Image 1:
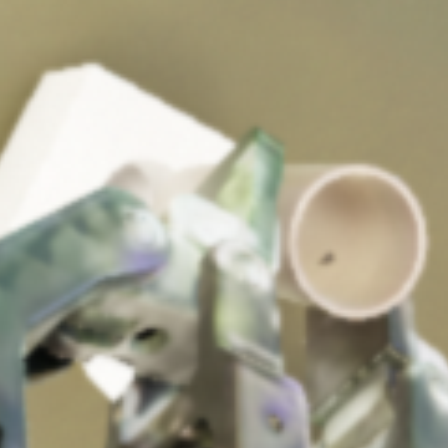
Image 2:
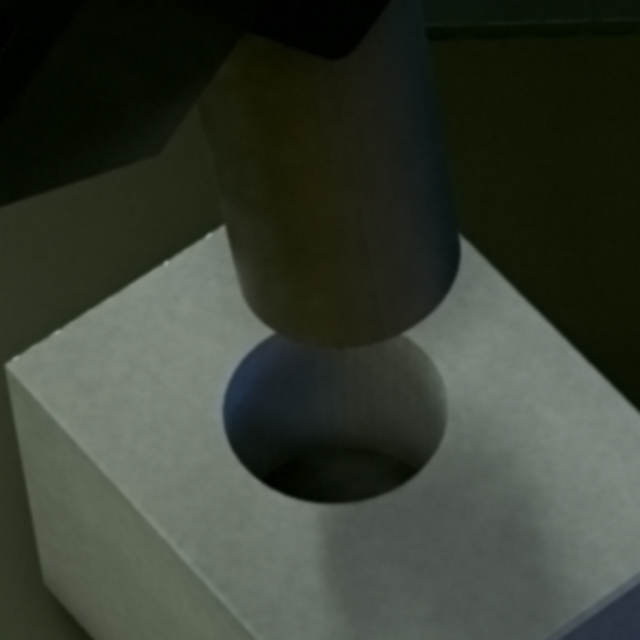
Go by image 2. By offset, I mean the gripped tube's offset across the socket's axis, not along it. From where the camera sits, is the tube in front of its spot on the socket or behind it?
in front
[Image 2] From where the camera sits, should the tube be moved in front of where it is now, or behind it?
behind
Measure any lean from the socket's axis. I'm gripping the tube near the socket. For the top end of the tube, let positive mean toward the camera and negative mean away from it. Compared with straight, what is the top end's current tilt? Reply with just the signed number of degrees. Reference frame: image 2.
-4
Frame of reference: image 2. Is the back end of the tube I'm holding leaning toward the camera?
No.
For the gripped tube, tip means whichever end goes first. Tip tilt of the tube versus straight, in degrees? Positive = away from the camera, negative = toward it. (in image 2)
-4°
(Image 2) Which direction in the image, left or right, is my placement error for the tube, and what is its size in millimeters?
Right, 2.5 mm
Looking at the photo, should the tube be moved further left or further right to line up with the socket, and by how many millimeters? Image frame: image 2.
Further left, 2.5 mm
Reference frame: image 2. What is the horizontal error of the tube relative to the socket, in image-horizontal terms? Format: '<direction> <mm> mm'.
right 2.5 mm
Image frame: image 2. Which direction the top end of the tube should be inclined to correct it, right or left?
It should be inclined to the right.
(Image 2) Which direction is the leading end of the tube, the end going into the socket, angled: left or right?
right
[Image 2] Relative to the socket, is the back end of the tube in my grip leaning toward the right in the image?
No
